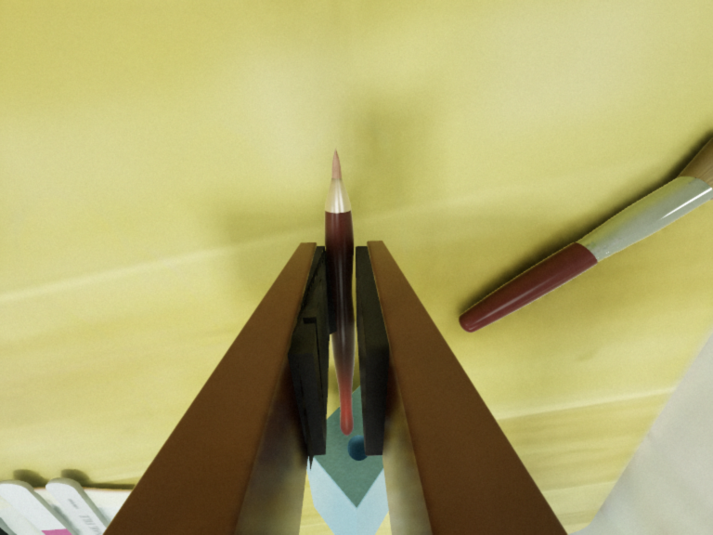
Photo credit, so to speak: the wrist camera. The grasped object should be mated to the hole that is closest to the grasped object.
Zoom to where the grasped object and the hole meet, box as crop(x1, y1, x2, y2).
crop(310, 380, 410, 480)
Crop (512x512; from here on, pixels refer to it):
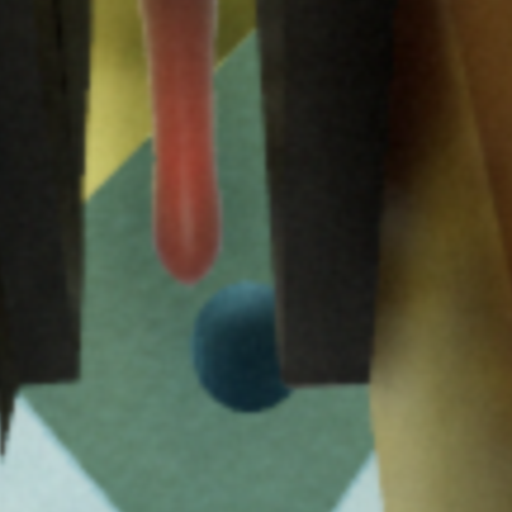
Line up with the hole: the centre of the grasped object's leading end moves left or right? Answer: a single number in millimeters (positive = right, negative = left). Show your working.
Leading end at (189, 282), hole at (249, 344)
Gap along the axis ≈ 2.2 mm
Pushed straight in, it lands at (190, 297)
Its miss has a component of 57.8 px left
Scale that way ≈ 11.98 px/mm
Offset = 57.8 / 11.98 = 4.8 mm
So: 4.8
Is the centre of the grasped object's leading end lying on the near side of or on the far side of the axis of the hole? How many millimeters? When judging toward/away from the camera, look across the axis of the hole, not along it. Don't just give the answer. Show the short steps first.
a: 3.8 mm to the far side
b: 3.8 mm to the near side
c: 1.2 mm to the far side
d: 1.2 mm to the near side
Leading end at (189, 282), hole at (249, 344)
Gap along the axis ≈ 2.2 mm
Pushed straight in, it lands at (190, 297)
Its miss has a component of 49.7 px to the far side
Scale that way ≈ 13.16 px/mm
Offset = 49.7 / 13.16 = 3.8 mm
So: a
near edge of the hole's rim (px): (251, 413)
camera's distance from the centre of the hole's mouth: 12.7 cm
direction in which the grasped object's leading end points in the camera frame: [0.01, 0.88, 0.48]
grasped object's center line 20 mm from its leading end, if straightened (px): (184, 133)
